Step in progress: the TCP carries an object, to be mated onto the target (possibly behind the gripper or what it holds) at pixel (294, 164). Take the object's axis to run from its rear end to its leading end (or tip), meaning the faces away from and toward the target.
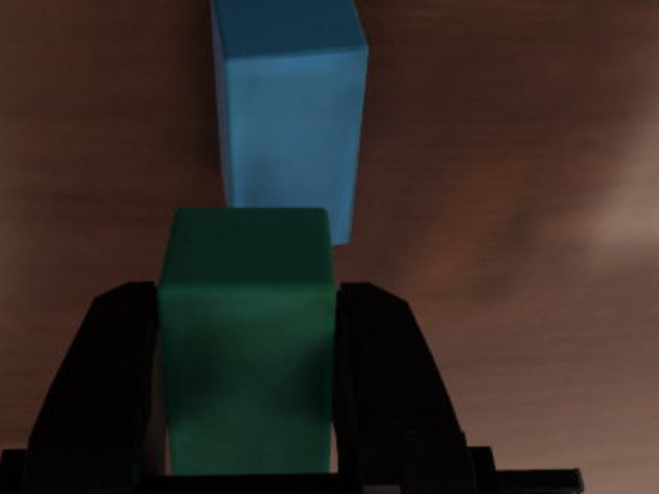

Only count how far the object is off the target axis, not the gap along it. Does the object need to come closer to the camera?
Yes.
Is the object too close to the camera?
No.
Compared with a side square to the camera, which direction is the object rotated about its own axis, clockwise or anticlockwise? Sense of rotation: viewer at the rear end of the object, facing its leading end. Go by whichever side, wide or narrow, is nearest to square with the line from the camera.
Anticlockwise
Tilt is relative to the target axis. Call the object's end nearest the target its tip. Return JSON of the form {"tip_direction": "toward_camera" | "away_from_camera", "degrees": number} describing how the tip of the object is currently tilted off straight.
{"tip_direction": "away_from_camera", "degrees": 22}
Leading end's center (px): (253, 338)
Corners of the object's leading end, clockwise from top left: (173, 204), (328, 204), (321, 451), (189, 451)
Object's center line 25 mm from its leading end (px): (250, 418)
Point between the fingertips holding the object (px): (249, 309)
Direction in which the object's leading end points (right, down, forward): [-0.01, -0.51, 0.86]
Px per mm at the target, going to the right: 4.6
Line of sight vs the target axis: 46 degrees
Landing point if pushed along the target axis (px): (232, 211)
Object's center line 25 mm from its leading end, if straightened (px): (272, 448)
